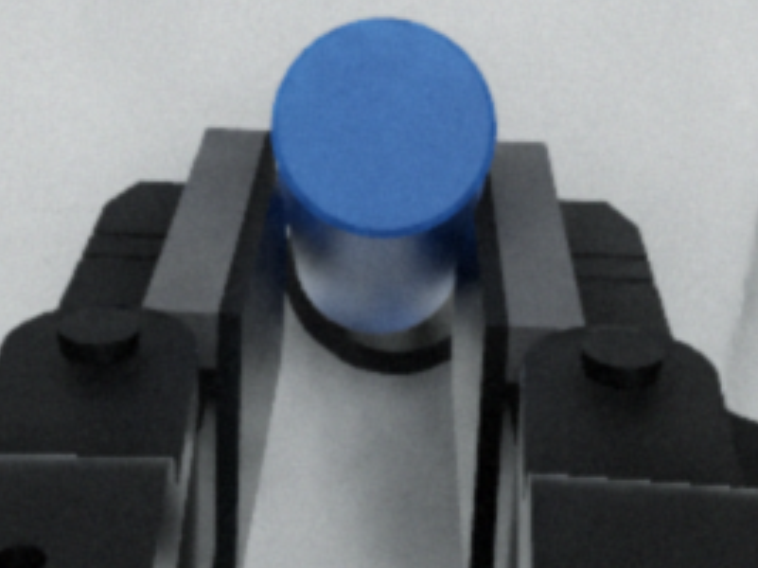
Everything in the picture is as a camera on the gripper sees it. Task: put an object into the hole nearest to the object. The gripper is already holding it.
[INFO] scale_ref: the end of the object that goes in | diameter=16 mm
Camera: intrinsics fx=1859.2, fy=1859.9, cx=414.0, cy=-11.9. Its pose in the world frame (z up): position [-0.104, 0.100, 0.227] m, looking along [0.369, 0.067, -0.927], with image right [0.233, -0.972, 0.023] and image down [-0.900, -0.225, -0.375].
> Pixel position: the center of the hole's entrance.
[397, 262]
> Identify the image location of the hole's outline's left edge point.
[307, 261]
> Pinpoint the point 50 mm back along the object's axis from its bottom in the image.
[380, 124]
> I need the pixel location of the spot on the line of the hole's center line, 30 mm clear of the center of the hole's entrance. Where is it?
[403, 176]
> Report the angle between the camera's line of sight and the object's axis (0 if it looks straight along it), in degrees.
10°
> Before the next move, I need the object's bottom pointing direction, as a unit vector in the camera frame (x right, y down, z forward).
[-0.02, 0.31, 0.95]
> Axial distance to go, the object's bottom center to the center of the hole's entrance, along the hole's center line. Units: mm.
Can't tell exactly when looking along the axis: about 0 to 9 mm. A side view would help.
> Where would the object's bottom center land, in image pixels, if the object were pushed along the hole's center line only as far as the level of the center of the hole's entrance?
[377, 259]
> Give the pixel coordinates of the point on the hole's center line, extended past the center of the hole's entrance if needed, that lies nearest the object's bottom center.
[398, 254]
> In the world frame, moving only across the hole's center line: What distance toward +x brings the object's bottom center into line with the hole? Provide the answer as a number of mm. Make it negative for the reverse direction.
0.2
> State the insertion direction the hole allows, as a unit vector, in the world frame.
[0.00, 0.00, -1.00]
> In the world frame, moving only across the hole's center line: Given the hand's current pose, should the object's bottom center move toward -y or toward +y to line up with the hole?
-y
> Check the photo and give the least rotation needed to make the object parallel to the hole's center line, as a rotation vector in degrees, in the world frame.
[-1, 4, 0]
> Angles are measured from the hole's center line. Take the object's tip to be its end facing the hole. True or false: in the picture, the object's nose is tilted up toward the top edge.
True
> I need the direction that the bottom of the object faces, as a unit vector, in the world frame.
[0.06, 0.01, -1.00]
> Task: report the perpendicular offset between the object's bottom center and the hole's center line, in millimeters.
2.0 mm
